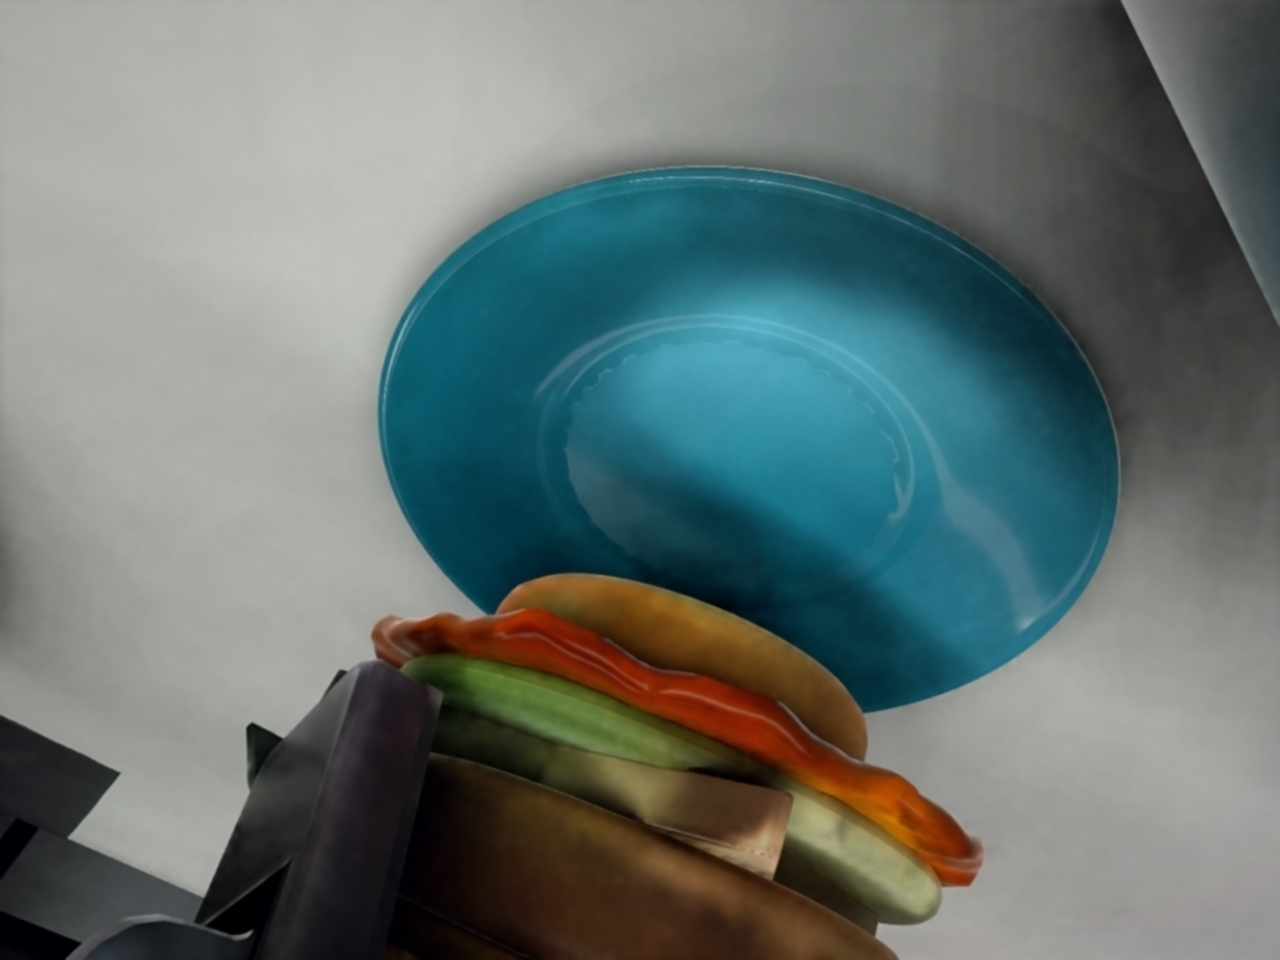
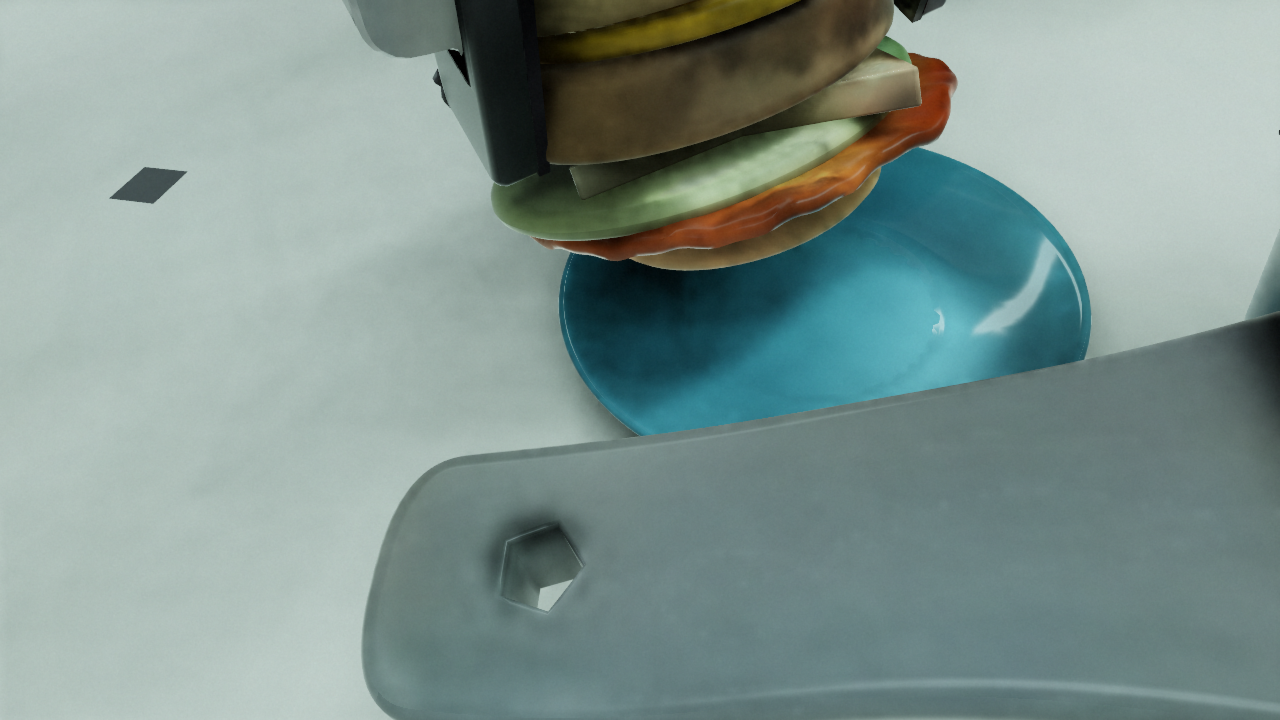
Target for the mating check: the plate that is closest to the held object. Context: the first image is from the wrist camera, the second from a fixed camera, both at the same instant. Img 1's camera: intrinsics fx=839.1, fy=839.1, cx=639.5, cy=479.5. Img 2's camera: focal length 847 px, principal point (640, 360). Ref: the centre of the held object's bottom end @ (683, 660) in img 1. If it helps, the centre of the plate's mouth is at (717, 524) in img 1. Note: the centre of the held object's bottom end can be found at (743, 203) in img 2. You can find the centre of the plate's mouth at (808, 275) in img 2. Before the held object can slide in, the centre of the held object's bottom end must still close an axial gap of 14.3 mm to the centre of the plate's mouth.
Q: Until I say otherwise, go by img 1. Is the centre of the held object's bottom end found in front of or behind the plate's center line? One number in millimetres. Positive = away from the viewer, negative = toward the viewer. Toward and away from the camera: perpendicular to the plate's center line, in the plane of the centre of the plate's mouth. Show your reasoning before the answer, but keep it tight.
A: Img 1: leading end at (683, 660), plate at (717, 524)
Img 2: leading end at (743, 203), plate at (808, 275)
Let g be the gap along the axis, d the offset away from img 1's camera, and s the offset to the right in img 1
s ≈ -0.7 mm
In img 1 it looks 19.5 mm out along the axis: 0.73 g + 0.69 d = 19.5
In img 2 it looks -12.9 mm across the axis (right is positive): -0.98 d - 0.18 s = -12.9
Solving: g = 14.1 mm, d = 13.3 mm
Answer: 13.3
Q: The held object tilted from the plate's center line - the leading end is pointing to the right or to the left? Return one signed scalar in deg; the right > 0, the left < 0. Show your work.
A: Leading end at (683, 660)
30 mm back along its center line: (605, 884)
If it were straight, that would be at (636, 878)
The difference has a component of 31.1 px to the left
At about 8.51 px/mm, that's 31.1 / 8.51 = 3.7 mm
Its back end leans asin(3.7 / 30) = 7° that way, so its leading end points to the right
Answer: 7
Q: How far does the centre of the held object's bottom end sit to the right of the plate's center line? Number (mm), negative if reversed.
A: -0.7
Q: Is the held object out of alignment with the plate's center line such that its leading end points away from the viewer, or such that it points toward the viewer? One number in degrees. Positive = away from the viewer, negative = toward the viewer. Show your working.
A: If it were straight, the held object would be seen about 56° from end-on
It's seen about 72° from end-on
Its back end leans 72 - 56 = 16° away from the viewer, so its leading end points toward the viewer
Answer: -16
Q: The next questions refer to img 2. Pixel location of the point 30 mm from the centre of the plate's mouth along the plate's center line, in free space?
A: (817, 141)
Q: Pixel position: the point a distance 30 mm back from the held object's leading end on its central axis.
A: (703, 45)
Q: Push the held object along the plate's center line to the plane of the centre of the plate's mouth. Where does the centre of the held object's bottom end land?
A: (743, 261)
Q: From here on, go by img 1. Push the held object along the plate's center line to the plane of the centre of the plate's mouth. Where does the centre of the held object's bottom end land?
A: (700, 582)
